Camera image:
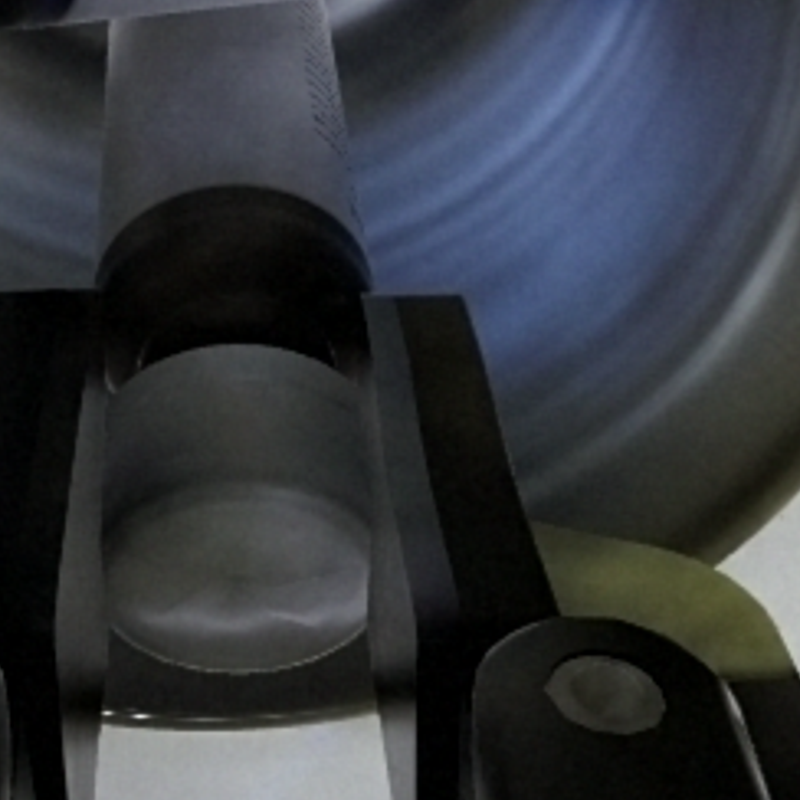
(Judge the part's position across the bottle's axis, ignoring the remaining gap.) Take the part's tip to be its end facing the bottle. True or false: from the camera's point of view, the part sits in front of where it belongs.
True

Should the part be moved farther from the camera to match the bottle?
Yes

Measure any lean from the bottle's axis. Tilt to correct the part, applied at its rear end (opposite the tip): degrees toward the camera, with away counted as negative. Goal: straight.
3°

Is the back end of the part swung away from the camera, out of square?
Yes
